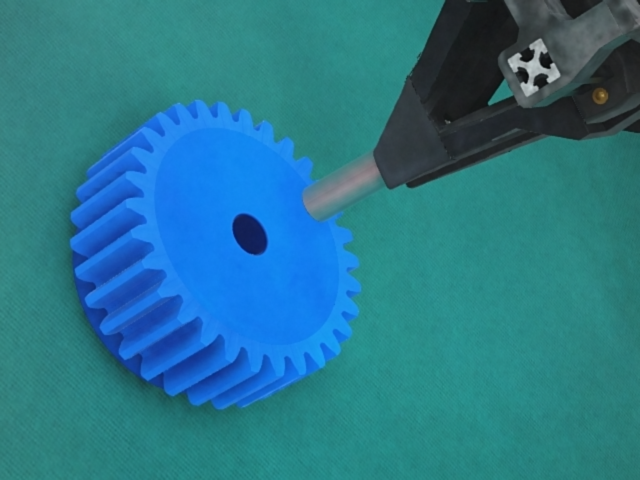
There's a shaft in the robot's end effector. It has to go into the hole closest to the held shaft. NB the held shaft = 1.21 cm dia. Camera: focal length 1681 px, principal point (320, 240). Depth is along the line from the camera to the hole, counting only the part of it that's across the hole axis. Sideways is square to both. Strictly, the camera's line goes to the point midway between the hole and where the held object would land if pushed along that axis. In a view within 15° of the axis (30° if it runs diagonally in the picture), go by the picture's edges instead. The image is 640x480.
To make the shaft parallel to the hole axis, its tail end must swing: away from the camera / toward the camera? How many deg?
toward, 9°
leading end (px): (314, 205)
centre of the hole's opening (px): (250, 234)
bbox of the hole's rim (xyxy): [233, 214, 266, 254]
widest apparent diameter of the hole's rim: 43 px
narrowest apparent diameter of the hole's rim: 28 px
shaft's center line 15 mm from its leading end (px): (350, 184)
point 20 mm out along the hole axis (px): (290, 208)
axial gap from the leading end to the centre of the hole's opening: 29.5 mm
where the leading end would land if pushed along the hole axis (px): (254, 243)
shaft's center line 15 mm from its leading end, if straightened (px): (346, 184)
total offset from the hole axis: 3.2 mm
